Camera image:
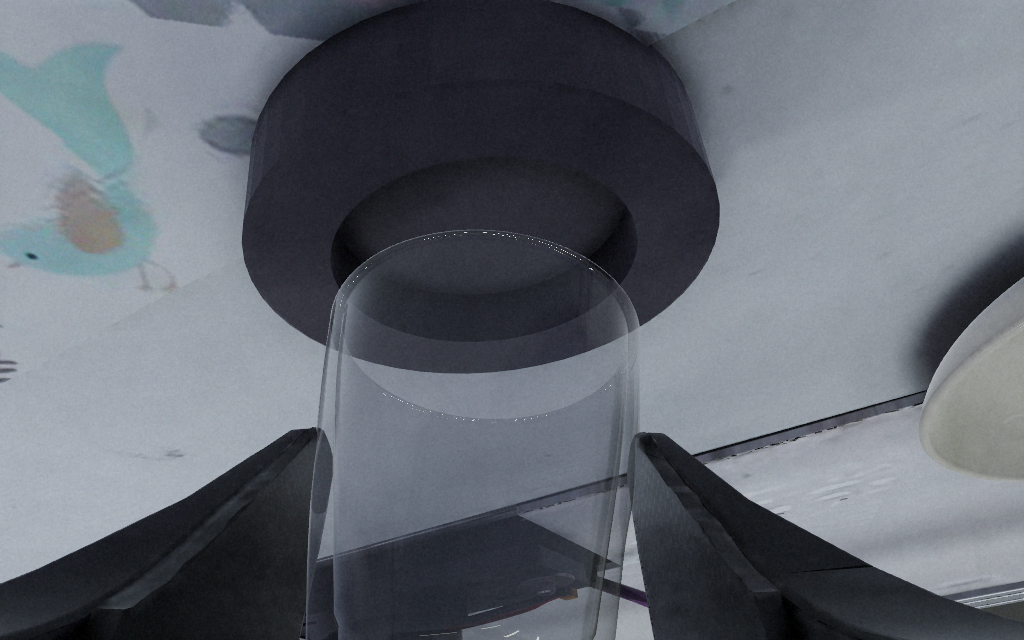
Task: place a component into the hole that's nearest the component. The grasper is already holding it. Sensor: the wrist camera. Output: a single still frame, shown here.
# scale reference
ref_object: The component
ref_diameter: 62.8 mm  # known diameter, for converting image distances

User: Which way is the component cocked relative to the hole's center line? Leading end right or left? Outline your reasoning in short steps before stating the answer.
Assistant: Leading end at (485, 338)
50 mm back along its center line: (469, 573)
If it were straight, that would be at (507, 586)
The difference has a component of 35.6 px left
At about 5.92 px/mm, that's 35.6 / 5.92 = 6.0 mm
Its back end leans asin(6.0 / 50) = 7° that way, so its leading end points right
Answer: right
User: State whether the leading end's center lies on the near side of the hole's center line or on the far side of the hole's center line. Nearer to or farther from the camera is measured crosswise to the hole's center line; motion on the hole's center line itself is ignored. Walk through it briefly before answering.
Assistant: Leading end at (485, 338), hole at (486, 263)
Gap along the axis ≈ 18.2 mm
Pushed straight in, it lands at (479, 266)
Its miss has a component of 2.5 px to the far side
Scale that way ≈ 2.72 px/mm
Offset = 2.5 / 2.72 = 0.9 mm
Answer: far side
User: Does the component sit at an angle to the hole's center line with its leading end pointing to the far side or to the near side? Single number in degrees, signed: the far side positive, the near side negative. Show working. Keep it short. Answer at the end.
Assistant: If it were straight, the component would be seen about 59° from end-on
It's seen about 51° from end-on
Its back end leans 59 - 51 = 8° to the near side, so its leading end points to the far side
Answer: 8
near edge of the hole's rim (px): (477, 157)
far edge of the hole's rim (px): (492, 340)
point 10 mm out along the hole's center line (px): (489, 302)
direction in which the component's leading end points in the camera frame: [0.03, -0.76, 0.64]
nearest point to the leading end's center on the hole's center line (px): (492, 335)
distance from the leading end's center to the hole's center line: 1.8 mm
